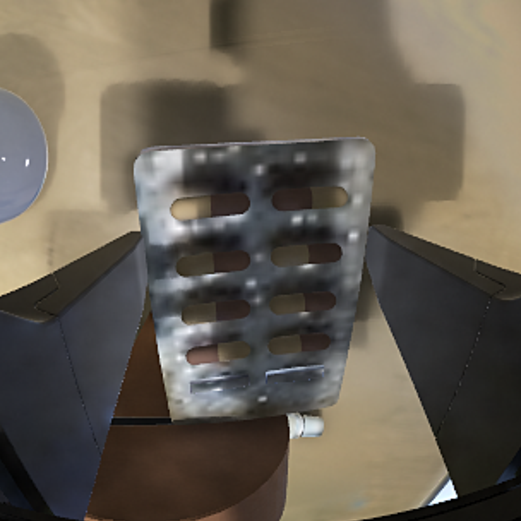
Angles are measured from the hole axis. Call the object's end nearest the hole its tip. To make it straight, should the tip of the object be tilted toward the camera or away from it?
The tip should be tilted 15.0° toward the camera.

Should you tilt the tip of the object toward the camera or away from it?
toward

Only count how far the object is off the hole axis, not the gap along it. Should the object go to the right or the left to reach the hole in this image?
The left

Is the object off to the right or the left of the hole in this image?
The right

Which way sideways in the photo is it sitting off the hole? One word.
right
